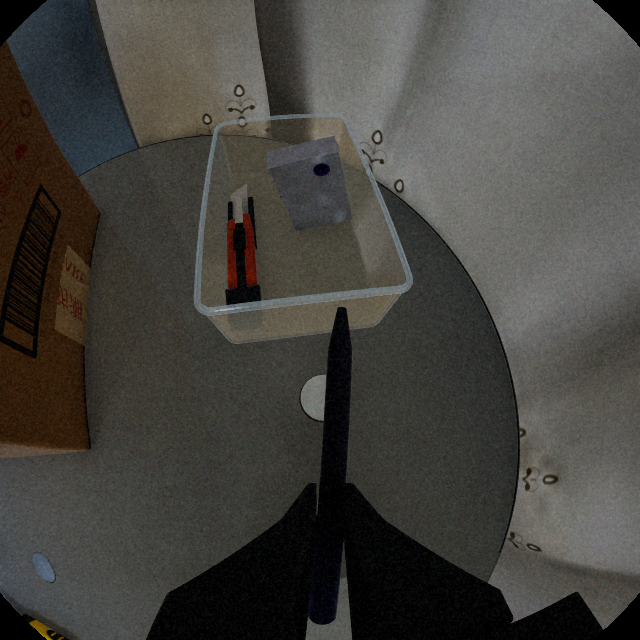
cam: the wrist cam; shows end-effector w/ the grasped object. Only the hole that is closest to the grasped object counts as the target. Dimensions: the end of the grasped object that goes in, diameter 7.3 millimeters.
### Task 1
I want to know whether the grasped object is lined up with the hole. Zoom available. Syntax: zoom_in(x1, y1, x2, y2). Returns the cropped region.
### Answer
zoom_in(210, 150, 490, 430)
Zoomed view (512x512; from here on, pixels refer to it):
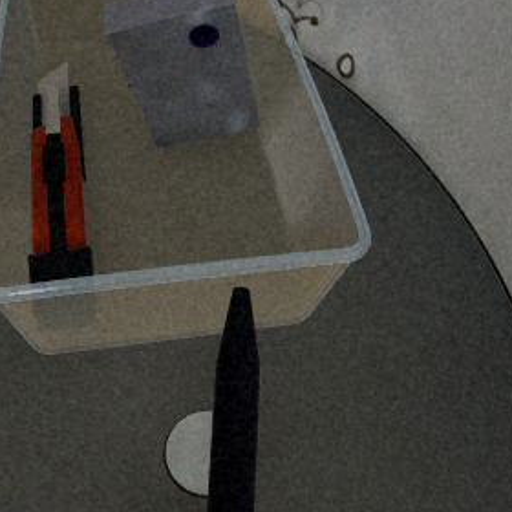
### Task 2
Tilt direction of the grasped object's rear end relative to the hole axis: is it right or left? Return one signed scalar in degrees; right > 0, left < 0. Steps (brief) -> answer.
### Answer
Leading end at (241,286)
30 mm back along its center line: (235,415)
If it were straight, that would be at (258,414)
The difference has a component of 22.4 px left
At about 4.7 px/mm, that's 22.4 / 4.7 = 4.8 mm
Its rear end leans asin(4.8 / 30) = 9° that way, so its leading end points right
=> -9
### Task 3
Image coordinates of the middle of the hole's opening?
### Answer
(203,36)
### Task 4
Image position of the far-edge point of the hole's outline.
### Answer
(205,46)
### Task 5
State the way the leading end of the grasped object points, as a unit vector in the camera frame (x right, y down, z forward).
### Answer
[0.06, -0.93, 0.36]
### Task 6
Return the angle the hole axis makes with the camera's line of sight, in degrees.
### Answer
38 degrees
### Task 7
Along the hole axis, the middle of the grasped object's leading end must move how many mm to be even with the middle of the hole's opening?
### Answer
92.8 mm
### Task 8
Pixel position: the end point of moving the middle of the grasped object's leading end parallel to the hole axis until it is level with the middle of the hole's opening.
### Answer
(202,32)
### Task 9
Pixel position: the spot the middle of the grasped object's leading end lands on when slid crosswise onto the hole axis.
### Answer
(242,289)
